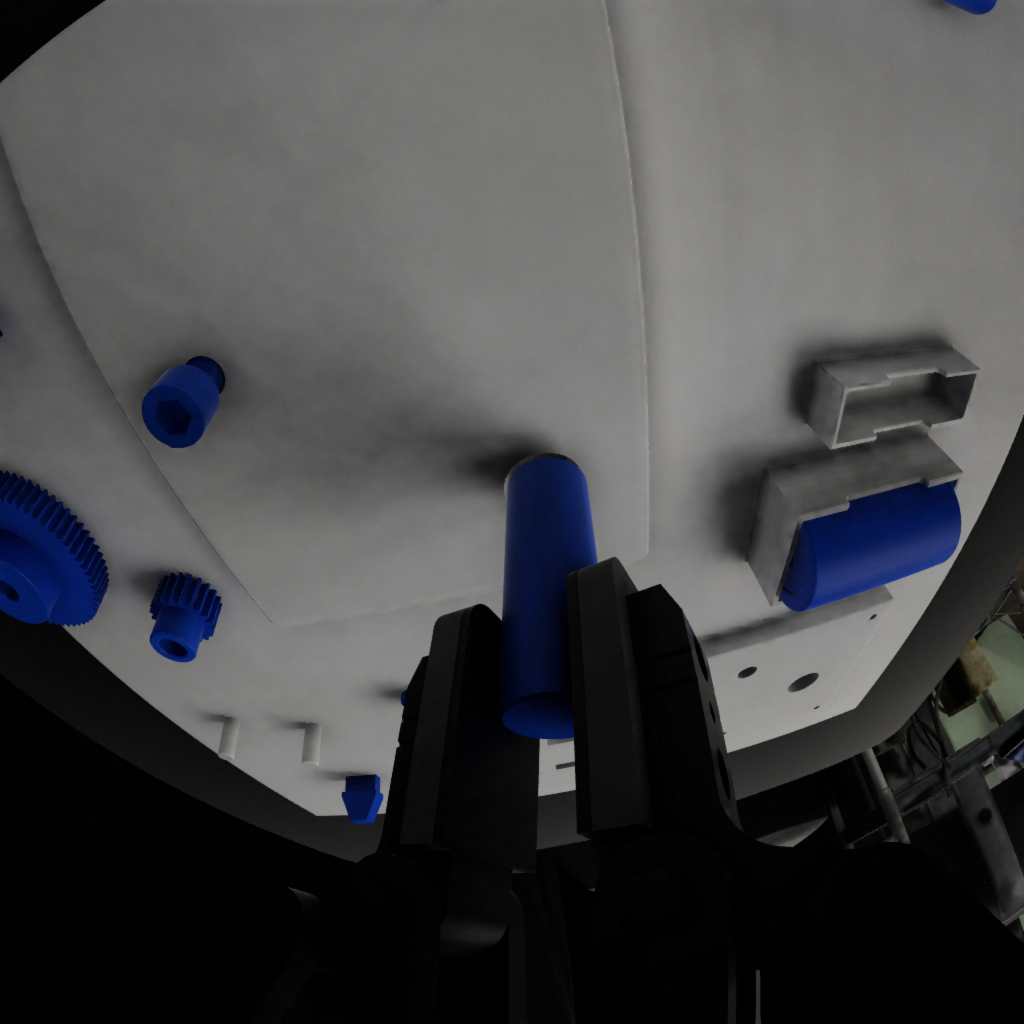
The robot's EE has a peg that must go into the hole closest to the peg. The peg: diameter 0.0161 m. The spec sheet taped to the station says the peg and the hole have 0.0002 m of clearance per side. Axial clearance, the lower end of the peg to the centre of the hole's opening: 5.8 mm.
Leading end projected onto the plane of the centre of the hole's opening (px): (543, 470)
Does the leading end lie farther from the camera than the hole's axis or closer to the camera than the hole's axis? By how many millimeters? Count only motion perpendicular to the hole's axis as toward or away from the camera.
Closer, 4.1 mm
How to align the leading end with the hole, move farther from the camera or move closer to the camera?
Farther
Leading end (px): (547, 487)
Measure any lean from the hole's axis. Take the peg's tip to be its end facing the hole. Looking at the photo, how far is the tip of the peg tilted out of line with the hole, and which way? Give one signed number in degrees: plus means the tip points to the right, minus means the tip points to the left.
7°
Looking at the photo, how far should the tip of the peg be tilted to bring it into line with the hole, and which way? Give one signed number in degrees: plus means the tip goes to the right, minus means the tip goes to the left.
-7°
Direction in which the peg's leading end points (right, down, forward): [0.02, -0.69, 0.73]
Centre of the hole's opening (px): (543, 485)
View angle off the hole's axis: 40 degrees
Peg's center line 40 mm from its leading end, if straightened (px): (588, 659)
